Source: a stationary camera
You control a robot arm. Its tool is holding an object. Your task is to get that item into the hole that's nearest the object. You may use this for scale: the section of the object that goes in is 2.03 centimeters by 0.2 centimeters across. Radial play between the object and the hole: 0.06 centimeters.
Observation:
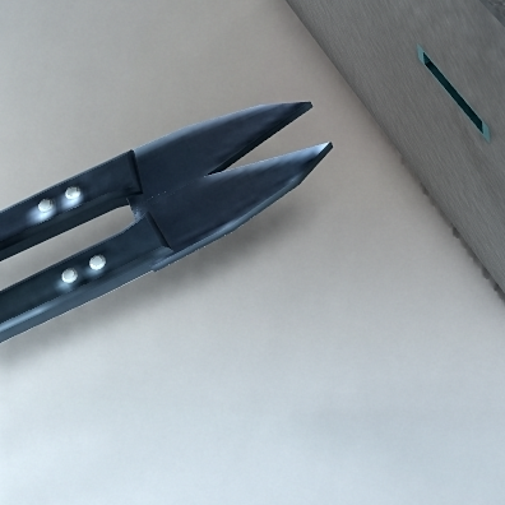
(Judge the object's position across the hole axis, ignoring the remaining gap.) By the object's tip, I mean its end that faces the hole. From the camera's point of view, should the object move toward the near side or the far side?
Toward the near side.

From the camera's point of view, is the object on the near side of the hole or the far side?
The far side.

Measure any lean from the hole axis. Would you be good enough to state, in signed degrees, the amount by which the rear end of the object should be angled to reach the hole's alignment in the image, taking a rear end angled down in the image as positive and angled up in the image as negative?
-2.1°

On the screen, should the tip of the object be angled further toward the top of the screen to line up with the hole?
No

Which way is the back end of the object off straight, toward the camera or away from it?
Away from the camera, by 10.3°.

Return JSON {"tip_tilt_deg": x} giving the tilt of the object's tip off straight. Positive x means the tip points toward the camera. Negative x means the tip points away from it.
{"tip_tilt_deg": 10.3}

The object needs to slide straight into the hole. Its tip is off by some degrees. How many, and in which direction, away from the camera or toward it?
10.3 degrees, toward the camera.

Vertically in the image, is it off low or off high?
High

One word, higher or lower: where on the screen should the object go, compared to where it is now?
lower

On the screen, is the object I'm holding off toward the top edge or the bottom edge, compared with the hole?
top
